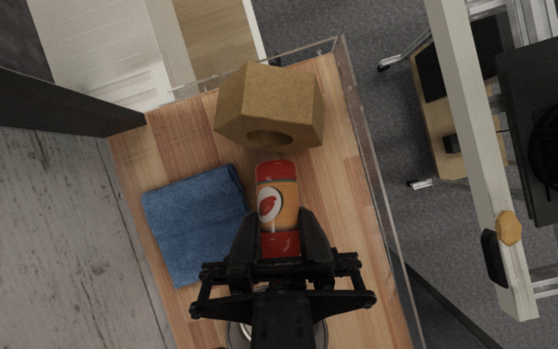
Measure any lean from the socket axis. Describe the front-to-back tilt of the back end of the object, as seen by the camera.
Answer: Leaning toward the camera
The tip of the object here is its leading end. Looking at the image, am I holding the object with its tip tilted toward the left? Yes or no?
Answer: Yes
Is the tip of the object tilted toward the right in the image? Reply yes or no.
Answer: no
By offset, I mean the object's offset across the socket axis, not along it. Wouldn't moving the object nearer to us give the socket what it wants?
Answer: Yes
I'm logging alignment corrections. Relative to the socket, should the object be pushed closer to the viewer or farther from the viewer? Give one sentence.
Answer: It should be pushed closer to the viewer.
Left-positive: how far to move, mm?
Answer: 6.3 mm
